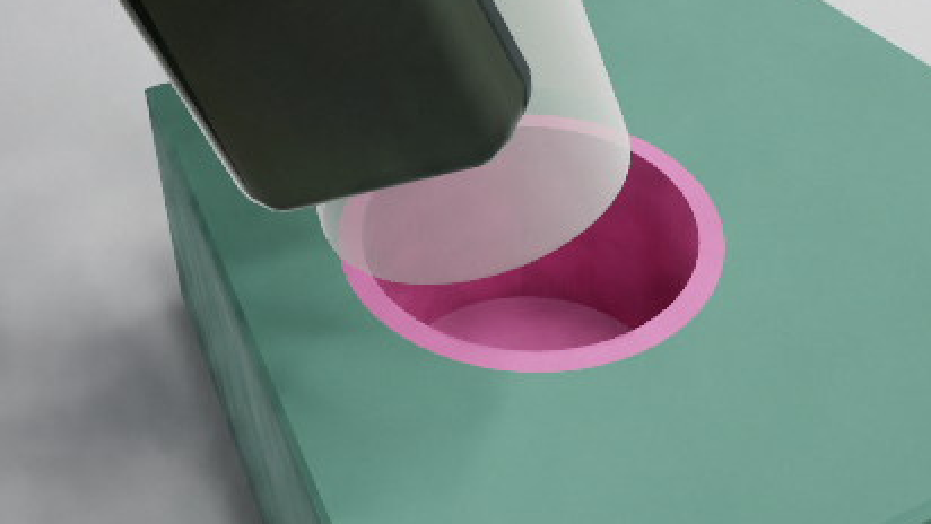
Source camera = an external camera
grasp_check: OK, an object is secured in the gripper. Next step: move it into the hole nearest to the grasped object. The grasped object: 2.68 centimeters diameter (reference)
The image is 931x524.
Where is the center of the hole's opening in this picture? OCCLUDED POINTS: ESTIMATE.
(526, 224)
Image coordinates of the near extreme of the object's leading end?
(471, 282)
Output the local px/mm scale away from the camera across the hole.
7.7
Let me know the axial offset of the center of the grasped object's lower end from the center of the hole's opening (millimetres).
5.3
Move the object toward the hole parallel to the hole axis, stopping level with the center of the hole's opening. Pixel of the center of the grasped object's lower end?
(475, 225)
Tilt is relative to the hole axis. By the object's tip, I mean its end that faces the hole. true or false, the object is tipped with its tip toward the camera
true
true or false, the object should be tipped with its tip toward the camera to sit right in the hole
false
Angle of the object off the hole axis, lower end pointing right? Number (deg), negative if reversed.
13
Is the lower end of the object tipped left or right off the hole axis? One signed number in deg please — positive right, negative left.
13
